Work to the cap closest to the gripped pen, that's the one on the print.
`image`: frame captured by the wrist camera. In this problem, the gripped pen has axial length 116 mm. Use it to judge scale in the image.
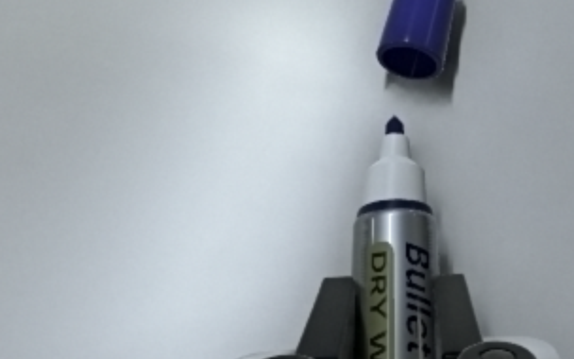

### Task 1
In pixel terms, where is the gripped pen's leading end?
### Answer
(394, 114)

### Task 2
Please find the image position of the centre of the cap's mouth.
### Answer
(409, 62)

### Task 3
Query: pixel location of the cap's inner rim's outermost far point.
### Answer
(405, 76)

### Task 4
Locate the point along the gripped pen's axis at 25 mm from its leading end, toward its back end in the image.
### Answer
(395, 210)

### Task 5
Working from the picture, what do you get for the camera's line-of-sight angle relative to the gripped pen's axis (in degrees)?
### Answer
63

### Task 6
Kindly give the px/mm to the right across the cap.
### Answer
3.6

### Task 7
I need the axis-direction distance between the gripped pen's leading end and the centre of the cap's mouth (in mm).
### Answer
18.2

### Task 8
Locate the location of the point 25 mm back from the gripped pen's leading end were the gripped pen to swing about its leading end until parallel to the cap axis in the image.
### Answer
(370, 209)

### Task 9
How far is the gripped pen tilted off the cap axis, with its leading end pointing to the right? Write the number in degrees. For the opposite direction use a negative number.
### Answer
-13

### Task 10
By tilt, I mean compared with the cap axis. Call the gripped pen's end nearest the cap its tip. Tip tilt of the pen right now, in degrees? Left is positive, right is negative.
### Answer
+13°

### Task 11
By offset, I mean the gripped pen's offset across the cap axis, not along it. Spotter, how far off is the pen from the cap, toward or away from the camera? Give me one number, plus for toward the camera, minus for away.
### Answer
+3.8 mm

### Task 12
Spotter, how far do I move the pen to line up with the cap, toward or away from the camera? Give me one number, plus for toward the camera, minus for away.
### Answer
-3.8 mm

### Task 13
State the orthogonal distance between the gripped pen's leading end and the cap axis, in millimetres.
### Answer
3.9
